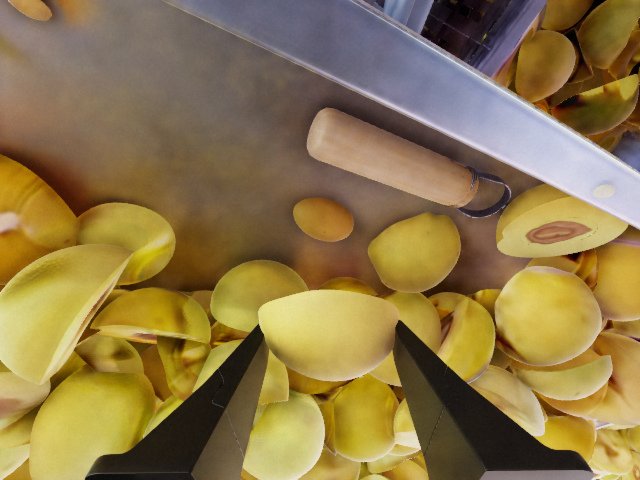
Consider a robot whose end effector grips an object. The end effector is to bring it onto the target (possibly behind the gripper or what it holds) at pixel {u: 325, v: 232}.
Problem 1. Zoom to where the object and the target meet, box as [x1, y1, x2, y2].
[170, 170, 420, 420]
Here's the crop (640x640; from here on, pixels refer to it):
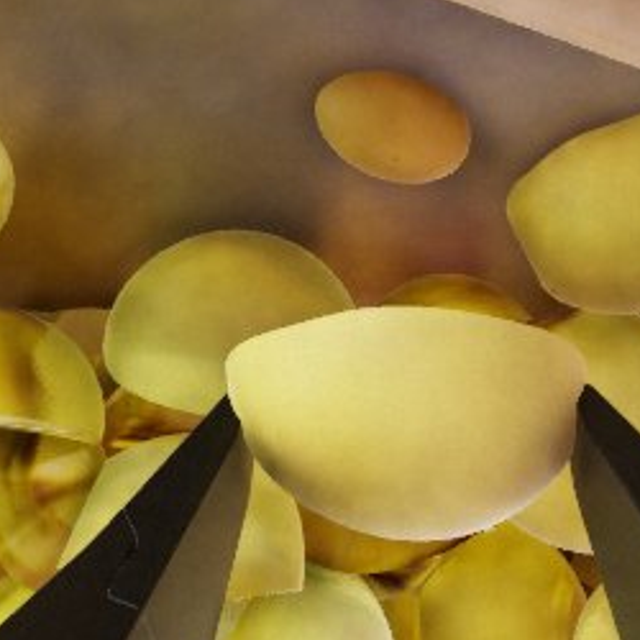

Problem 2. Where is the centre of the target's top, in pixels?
[399, 160]

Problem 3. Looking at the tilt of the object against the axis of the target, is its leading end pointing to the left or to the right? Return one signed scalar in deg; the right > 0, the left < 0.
5

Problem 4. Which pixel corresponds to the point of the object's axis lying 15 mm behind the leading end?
[414, 453]

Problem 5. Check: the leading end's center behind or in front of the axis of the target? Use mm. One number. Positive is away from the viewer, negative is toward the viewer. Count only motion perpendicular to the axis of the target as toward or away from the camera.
4.0

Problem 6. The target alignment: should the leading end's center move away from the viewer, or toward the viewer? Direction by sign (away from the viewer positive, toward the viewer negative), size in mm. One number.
-4.0

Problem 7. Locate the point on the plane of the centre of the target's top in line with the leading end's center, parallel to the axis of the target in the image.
[381, 175]

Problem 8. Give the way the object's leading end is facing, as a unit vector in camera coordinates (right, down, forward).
[-0.04, -0.85, 0.53]

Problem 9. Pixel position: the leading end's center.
[410, 372]

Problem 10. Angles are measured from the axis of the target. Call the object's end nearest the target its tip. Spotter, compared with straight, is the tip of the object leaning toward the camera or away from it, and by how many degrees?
Toward the camera, 12°

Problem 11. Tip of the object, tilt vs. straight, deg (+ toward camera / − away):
12°

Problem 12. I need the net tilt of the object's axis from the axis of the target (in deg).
13
